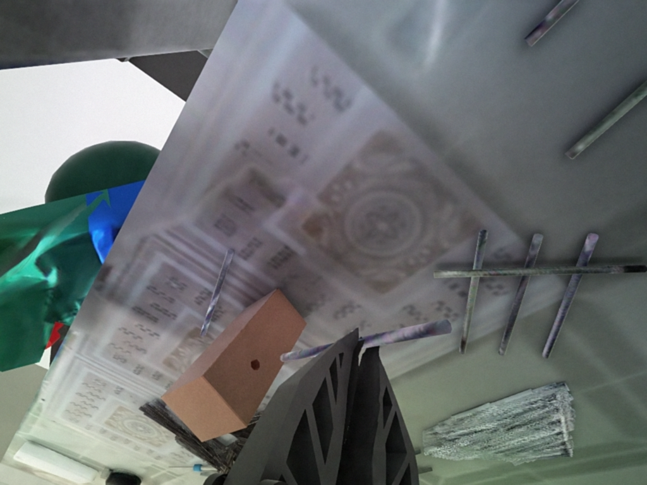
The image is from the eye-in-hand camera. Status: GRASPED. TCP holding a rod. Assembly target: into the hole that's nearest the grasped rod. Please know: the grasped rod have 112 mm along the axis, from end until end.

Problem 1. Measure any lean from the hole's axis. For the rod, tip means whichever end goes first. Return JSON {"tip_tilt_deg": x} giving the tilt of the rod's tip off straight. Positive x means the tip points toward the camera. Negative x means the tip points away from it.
{"tip_tilt_deg": -18.1}
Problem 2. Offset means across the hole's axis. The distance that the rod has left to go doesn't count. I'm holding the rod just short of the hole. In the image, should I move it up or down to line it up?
up
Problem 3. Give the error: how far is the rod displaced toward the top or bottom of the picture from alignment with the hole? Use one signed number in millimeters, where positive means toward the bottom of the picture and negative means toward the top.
+3.4 mm
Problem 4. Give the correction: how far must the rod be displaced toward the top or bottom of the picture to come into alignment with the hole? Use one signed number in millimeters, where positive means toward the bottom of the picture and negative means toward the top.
-3.4 mm
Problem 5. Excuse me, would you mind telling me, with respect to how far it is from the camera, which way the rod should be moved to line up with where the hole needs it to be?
Nearer the camera
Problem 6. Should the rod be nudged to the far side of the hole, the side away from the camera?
No
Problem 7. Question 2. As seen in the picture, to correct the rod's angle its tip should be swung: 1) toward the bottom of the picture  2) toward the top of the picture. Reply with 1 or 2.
1
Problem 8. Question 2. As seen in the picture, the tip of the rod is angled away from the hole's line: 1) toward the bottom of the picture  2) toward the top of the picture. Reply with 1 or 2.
2
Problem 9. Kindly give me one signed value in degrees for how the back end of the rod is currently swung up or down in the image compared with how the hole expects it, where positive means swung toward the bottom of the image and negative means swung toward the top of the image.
+6.1°
